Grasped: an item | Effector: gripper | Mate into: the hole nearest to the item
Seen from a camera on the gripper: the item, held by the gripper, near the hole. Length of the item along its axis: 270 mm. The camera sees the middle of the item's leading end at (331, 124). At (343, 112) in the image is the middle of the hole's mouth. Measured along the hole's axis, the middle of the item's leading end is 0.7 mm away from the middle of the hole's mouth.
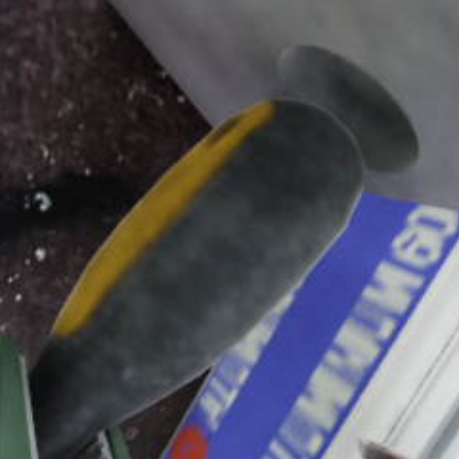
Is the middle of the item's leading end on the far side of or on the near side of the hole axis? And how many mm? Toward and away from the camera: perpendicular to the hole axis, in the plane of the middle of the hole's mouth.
5 mm to the far side

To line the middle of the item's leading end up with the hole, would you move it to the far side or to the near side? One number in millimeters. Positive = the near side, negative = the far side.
5

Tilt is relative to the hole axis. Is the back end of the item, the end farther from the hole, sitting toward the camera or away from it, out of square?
Away from it

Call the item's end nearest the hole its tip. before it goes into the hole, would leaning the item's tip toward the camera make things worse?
yes

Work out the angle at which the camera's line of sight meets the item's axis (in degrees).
70

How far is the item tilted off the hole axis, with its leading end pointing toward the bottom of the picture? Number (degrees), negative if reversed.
-1

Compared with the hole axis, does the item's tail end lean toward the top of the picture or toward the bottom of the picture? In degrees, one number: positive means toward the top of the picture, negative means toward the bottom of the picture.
-1

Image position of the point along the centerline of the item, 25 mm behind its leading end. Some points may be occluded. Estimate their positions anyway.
(238, 221)

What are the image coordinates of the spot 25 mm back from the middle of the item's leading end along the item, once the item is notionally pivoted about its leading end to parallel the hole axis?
(236, 218)

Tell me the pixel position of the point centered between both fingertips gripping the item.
(23, 423)

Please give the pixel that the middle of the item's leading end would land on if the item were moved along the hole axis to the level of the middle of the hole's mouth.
(333, 121)

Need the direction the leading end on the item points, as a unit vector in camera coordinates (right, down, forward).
[0.69, -0.72, -0.05]
